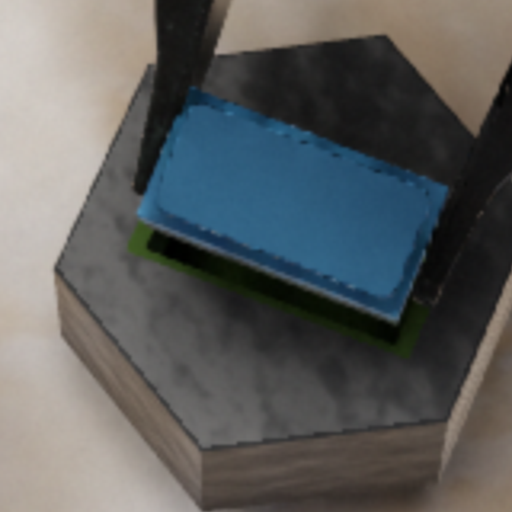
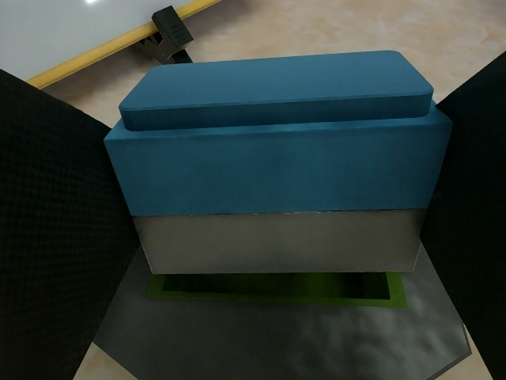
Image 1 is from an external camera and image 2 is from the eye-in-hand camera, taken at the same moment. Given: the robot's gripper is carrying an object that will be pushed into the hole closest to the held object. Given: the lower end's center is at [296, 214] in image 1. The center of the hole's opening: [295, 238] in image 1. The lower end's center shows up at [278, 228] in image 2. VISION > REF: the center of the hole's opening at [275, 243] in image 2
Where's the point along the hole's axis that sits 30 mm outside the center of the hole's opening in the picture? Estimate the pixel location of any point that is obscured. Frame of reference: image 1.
[297, 190]

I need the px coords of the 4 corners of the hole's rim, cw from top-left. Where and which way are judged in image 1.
[197, 134], [445, 227], [395, 345], [144, 249]

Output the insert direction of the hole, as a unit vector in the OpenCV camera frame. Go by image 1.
[0.06, 0.34, 0.94]

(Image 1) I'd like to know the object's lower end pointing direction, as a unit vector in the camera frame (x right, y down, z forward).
[0.11, 0.04, 0.99]

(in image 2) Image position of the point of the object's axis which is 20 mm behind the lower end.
[275, 168]

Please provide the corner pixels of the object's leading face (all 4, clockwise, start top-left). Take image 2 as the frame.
[180, 197], [382, 191], [413, 272], [152, 274]

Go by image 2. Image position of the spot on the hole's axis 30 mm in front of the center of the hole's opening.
[279, 185]

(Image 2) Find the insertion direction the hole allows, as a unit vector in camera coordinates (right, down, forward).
[0.02, 0.59, 0.81]

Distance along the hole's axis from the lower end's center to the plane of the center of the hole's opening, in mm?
11.6 mm

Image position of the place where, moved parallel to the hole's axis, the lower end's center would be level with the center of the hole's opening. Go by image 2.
[277, 247]

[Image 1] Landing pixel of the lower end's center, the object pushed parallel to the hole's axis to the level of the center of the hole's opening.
[295, 232]

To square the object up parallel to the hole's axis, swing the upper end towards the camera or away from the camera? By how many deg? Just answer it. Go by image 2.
towards, 17°

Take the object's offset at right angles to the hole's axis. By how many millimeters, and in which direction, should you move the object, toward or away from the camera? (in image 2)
1.5 mm away from the camera

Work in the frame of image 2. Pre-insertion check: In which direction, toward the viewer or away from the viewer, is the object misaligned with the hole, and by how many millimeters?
Toward the viewer, 1.5 mm

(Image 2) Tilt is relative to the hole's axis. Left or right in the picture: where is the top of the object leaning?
Left

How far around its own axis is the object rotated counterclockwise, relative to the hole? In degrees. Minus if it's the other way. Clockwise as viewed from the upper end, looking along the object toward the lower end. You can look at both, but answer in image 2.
0
